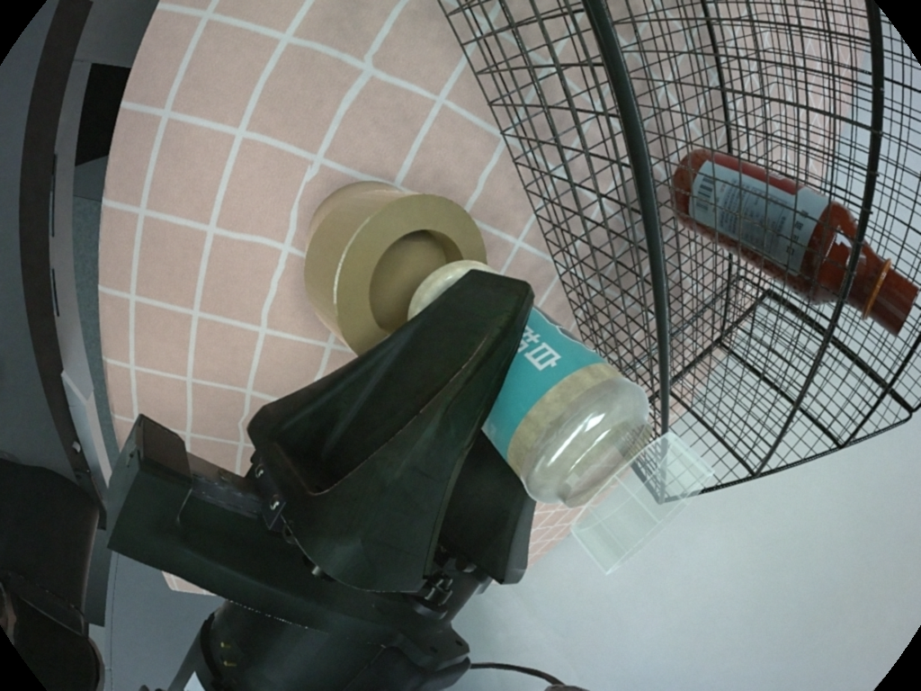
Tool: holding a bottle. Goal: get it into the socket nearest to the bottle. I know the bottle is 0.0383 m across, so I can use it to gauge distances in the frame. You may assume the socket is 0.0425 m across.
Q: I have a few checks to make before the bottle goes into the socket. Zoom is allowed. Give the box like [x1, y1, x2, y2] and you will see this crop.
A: [220, 110, 760, 650]
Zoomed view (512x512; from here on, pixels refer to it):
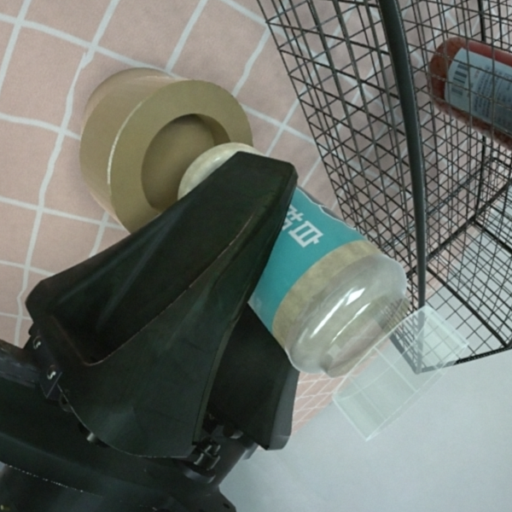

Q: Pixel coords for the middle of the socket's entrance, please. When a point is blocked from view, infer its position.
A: [190, 168]

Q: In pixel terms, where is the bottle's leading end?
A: [222, 186]

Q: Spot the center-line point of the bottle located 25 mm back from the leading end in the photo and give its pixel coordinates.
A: [256, 222]

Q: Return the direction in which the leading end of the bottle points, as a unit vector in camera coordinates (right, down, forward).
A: [-0.47, -0.54, 0.70]

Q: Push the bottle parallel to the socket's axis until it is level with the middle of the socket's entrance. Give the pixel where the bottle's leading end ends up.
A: [205, 178]

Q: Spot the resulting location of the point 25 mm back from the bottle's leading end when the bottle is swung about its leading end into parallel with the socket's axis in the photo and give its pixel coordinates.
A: [269, 209]

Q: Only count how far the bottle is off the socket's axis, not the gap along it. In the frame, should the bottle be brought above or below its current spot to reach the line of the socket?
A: Above

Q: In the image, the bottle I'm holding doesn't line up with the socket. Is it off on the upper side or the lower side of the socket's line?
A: lower

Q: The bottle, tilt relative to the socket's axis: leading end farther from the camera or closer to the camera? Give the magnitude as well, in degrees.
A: 5° farther

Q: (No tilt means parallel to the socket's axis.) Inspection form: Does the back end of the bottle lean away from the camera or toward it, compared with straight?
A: The back end leans 5° toward the camera.

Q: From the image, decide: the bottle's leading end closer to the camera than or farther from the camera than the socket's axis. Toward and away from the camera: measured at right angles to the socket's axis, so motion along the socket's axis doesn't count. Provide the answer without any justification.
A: farther

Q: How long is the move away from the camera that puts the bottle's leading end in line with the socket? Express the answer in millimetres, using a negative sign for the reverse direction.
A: -9.1

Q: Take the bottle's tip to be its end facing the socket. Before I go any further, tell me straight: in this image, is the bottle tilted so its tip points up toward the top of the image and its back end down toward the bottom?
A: Yes

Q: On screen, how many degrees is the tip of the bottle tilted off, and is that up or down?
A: 12°, up

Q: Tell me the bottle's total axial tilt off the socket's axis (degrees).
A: 14
